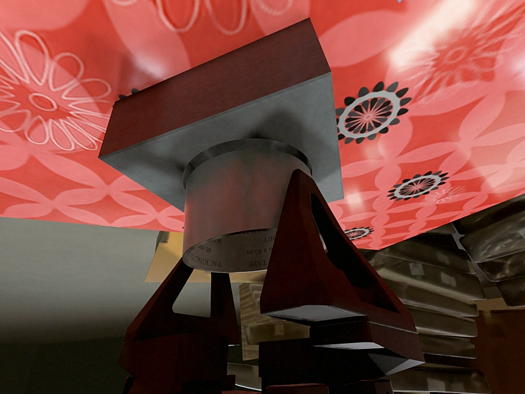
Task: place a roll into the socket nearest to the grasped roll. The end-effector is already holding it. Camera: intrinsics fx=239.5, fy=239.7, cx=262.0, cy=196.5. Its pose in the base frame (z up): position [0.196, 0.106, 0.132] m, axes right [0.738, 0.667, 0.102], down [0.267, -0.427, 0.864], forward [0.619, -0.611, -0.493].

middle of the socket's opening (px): (248, 183)
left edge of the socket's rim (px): (185, 189)
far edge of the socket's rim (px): (251, 211)
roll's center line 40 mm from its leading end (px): (256, 247)
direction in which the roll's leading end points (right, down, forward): [-0.11, -0.87, 0.49]
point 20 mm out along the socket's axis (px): (251, 210)
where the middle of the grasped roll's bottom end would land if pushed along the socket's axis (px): (249, 186)
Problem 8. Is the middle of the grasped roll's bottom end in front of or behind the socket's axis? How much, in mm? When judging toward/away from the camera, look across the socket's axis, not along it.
behind, 3.5 mm
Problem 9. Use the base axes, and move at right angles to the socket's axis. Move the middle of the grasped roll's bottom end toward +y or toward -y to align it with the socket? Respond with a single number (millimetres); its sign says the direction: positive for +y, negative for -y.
2.3
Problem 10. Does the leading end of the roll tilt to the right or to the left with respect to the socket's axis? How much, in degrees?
left, 1°
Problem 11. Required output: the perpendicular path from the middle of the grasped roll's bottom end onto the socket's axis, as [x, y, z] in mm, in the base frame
[-2.7, 2.3, 0.0]
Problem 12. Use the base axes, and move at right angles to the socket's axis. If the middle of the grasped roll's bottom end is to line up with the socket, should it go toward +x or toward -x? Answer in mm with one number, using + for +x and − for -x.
-2.7
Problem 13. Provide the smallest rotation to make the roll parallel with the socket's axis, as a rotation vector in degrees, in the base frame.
[0, -1, 0]
